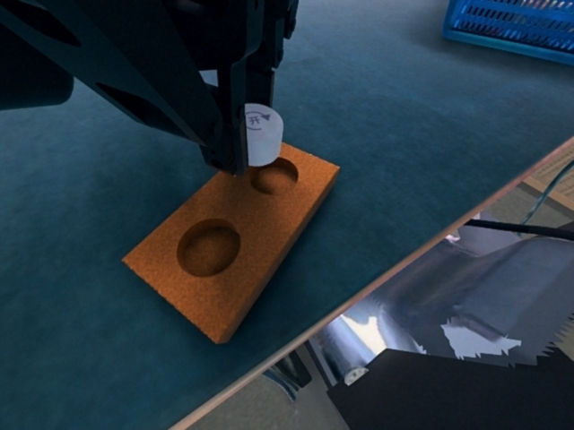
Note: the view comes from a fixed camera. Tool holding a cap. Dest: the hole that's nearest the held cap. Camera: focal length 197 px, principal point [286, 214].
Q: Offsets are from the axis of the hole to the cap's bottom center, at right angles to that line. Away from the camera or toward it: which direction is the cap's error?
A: Away from the camera.
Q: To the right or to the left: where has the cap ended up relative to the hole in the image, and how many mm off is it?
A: To the left, 9.7 mm
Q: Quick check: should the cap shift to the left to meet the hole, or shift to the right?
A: It should shift to the right.
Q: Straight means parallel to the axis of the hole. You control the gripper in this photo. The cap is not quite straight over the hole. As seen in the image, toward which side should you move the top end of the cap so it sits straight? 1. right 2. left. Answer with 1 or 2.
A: 2
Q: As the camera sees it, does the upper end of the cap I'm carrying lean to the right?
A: Yes
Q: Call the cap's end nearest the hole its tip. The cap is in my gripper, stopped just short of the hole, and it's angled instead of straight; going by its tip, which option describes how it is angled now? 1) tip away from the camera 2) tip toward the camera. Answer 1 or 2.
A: 1
